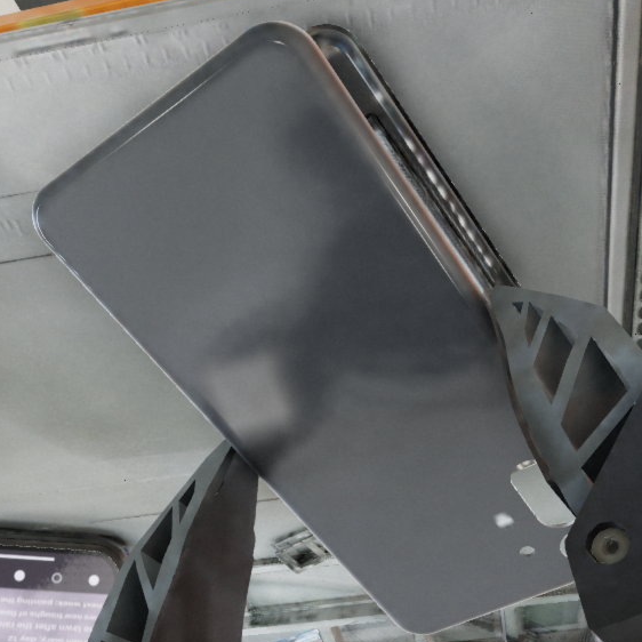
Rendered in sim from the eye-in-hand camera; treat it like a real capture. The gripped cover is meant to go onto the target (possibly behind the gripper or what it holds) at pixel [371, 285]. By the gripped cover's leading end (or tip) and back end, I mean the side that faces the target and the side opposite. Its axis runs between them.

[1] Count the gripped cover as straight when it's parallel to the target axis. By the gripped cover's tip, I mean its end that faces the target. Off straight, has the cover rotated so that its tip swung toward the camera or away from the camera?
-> Away from the camera
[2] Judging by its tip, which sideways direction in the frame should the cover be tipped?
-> Left
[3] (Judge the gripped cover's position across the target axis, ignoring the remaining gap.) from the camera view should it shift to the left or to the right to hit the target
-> to the right
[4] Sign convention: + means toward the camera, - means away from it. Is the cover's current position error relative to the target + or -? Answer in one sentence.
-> The error is -.
